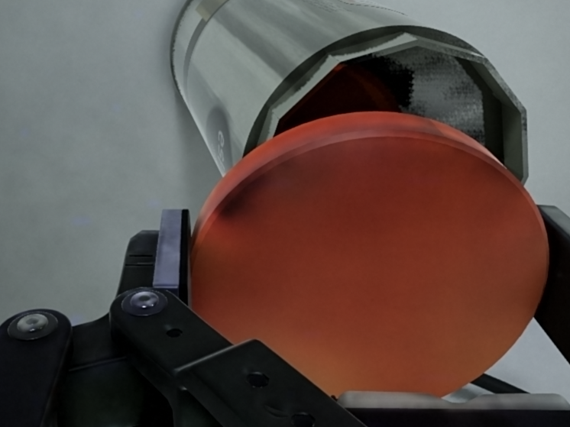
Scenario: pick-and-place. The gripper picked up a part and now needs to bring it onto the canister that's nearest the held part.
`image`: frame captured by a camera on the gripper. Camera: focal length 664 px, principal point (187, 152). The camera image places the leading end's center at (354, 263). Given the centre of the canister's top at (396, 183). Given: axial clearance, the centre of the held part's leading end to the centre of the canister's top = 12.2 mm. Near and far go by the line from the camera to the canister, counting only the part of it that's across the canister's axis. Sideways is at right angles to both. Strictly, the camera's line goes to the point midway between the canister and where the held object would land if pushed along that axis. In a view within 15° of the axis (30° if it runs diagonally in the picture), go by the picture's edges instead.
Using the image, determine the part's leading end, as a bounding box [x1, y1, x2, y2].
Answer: [188, 111, 526, 385]
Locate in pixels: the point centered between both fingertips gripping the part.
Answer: (340, 227)
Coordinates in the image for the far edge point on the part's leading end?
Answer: (441, 359)
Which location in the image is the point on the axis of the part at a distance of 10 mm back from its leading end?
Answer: (364, 292)
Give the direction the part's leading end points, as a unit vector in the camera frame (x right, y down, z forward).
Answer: [0.01, -0.46, 0.89]
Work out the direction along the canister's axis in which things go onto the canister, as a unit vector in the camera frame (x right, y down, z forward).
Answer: [-0.16, -0.38, 0.91]
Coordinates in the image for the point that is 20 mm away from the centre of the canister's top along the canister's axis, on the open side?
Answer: (438, 223)
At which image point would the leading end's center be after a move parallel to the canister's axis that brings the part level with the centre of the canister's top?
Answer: (335, 237)
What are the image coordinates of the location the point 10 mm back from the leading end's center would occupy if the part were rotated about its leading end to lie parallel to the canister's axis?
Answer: (372, 288)
